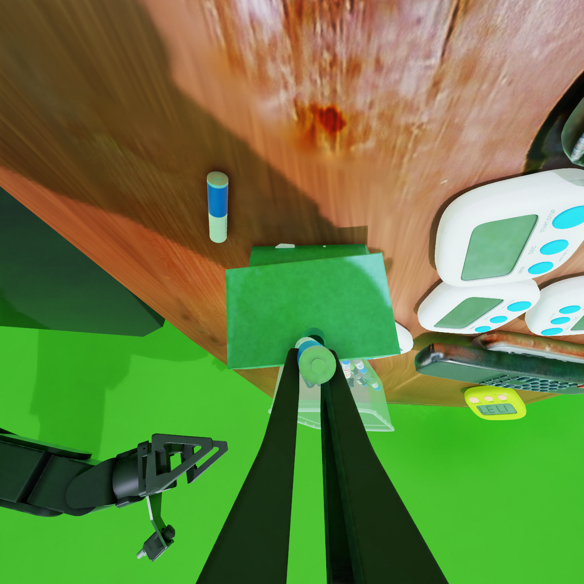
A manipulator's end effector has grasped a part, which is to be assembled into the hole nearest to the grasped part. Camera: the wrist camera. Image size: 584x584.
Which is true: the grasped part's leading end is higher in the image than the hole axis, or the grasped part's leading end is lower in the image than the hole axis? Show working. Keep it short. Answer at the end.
Leading end at [306, 348], hole at [313, 339]
Gap along the axis ≈ 1.8 mm
Pushed straight in, it lands at [306, 349]
Its miss has a component of 9.3 px toward the bottom of the picture
Scale that way ≈ 2.31 px/mm
Offset = 9.3 / 2.31 = 4.0 mm
=> Lower
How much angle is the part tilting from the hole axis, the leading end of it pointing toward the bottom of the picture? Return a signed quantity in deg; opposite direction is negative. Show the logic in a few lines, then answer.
Leading end at [306, 348]
30 mm back along its center line: [312, 358]
If it were straight, that would be at [303, 342]
The difference has a component of 15.6 px toward the bottom of the picture
At about 3.13 px/mm, that's 15.6 / 3.13 = 5.0 mm
Its back end leans asin(5.0 / 30) = 10° that way, so its leading end points toward the top of the picture
=> -10
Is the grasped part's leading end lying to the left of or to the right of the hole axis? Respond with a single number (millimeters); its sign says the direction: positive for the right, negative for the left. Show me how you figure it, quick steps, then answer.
Leading end at [306, 348], hole at [313, 339]
Gap along the axis ≈ 1.8 mm
Pushed straight in, it lands at [306, 349]
Its miss has a component of 6.8 px to the left
Scale that way ≈ 2.28 px/mm
Offset = 6.8 / 2.28 = 3.0 mm
=> -3.0
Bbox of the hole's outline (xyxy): [301, 327, 326, 352]
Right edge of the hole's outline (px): [326, 339]
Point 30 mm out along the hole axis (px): [312, 330]
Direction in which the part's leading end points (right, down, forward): [-0.01, 0.10, 0.99]
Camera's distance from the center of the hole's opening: 12.4 cm
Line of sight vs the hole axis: 6°
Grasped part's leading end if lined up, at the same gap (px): [313, 339]
